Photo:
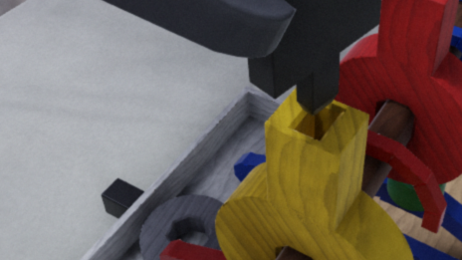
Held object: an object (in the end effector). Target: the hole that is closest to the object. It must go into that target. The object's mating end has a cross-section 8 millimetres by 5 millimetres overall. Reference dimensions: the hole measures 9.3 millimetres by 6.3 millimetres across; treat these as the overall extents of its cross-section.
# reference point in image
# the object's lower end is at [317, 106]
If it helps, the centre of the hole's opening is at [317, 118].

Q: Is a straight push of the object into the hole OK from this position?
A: No. Turn the object 13.7 degrees counterclockwise, as seen from its tail end. Then guide it straight in.
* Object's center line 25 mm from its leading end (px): [318, 10]
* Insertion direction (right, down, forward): [-0.04, 0.76, 0.65]
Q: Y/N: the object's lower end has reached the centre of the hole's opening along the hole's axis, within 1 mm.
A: No
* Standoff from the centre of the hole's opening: 3.2 mm
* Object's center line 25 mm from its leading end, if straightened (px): [321, 9]
